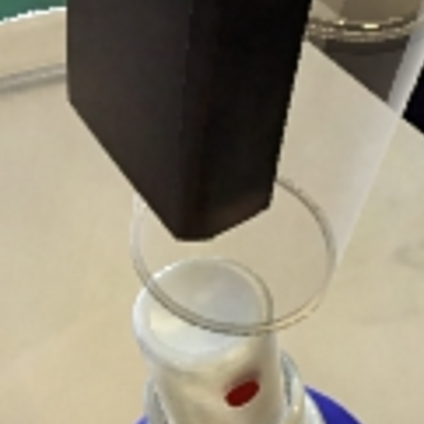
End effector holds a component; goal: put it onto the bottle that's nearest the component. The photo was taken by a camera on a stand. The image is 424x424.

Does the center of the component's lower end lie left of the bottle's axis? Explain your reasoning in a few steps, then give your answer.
Lower end at [234, 243], bottle at [201, 306]
Gap along the axis ≈ 5.0 mm
Pushed straight on, it lands at [237, 273]
Its miss has a component of 40.6 px right
Scale that way ≈ 8.8 px/mm
Offset = 40.6 / 8.8 = 4.6 mm
Answer: no

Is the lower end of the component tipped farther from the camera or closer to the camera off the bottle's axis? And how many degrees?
farther, 8°

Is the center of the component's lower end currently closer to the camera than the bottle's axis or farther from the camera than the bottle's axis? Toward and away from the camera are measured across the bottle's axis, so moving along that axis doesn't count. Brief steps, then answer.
Lower end at [234, 243], bottle at [201, 306]
Gap along the axis ≈ 5.0 mm
Pushed straight on, it lands at [237, 273]
Its miss has a component of 27.4 px farther from the camera
Scale that way ≈ 6.86 px/mm
Offset = 27.4 / 6.86 = 4.0 mm
Answer: farther

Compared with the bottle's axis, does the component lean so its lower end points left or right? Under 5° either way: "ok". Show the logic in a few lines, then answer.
Lower end at [234, 243]
10 mm back along its center line: [250, 183]
If it were straight, that would be at [227, 175]
The difference has a component of 20.9 px right
At about 9.96 px/mm, that's 20.9 / 9.96 = 2.1 mm
Its top leans asin(2.1 / 10) = 12° that way, so its lower end points left
Answer: left
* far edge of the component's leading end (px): [225, 165]
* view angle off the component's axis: 38°
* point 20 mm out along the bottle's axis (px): [178, 169]
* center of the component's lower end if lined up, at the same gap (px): [196, 277]
